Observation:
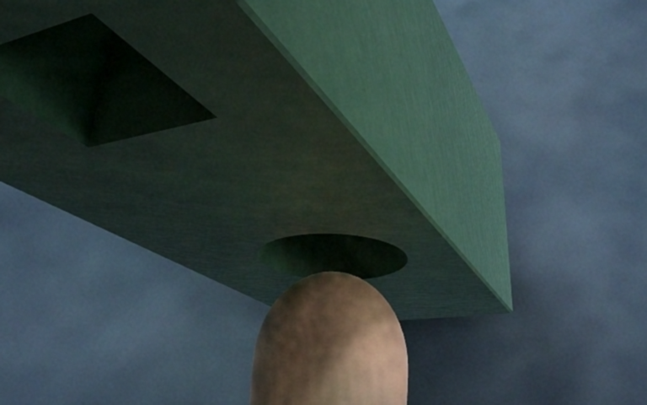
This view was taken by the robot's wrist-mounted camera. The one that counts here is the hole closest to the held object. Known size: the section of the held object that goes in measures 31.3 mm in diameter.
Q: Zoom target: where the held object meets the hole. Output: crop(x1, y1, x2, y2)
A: crop(140, 65, 480, 405)
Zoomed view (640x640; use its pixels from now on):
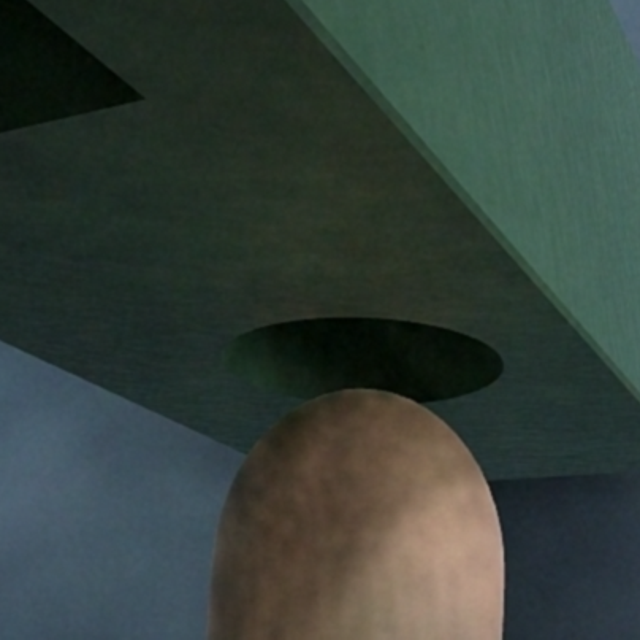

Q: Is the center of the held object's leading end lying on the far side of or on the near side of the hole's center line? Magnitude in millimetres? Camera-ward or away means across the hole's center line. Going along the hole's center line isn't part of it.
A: 3 mm to the near side

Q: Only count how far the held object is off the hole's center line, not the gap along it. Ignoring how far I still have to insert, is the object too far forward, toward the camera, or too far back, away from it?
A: It's too far forward.

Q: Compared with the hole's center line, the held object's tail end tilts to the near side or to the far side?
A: far side

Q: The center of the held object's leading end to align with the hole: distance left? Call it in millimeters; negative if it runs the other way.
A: 1

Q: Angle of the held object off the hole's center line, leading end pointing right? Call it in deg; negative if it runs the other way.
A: 1
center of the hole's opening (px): (362, 365)
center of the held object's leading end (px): (367, 391)
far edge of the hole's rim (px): (361, 405)
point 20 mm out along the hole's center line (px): (356, 539)
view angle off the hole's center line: 72 degrees
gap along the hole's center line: 4 mm
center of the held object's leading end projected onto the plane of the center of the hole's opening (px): (368, 357)
